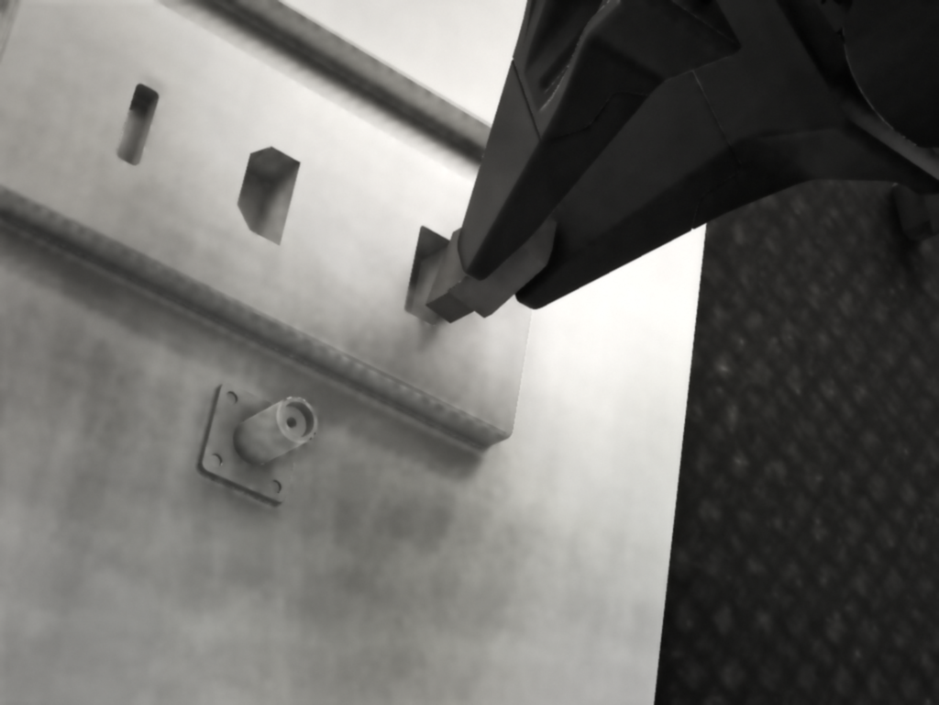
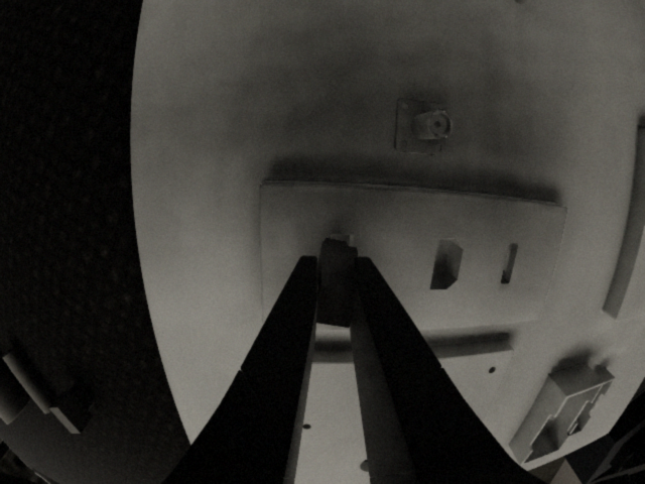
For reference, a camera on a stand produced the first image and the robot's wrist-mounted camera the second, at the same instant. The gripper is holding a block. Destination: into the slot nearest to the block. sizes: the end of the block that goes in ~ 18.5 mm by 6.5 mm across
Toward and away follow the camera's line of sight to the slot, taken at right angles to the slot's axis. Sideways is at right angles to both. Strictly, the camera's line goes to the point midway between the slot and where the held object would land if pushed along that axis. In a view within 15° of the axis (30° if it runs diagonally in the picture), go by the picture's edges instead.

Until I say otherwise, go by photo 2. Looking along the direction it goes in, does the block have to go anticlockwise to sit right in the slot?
Yes

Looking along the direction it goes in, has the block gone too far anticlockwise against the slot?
No

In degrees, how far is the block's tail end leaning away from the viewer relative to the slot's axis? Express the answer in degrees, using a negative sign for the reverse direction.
-1
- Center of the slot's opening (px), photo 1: (428, 275)
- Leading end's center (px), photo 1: (452, 277)
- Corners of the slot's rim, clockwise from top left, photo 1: (421, 224), (451, 241), (435, 326), (404, 310)
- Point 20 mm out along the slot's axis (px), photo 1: (491, 239)
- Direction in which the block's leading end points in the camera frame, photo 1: [-0.60, 0.29, 0.74]
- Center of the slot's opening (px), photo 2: (340, 263)
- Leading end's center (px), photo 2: (329, 267)
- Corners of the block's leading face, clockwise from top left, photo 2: (325, 237), (346, 241), (333, 295), (313, 292)
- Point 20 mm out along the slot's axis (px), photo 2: (347, 292)
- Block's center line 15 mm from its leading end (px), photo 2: (332, 288)
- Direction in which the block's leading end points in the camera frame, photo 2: [-0.03, -0.28, 0.96]
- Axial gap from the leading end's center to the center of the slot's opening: 3 mm
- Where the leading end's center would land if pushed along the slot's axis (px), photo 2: (329, 264)
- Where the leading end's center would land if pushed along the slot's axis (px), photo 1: (443, 281)
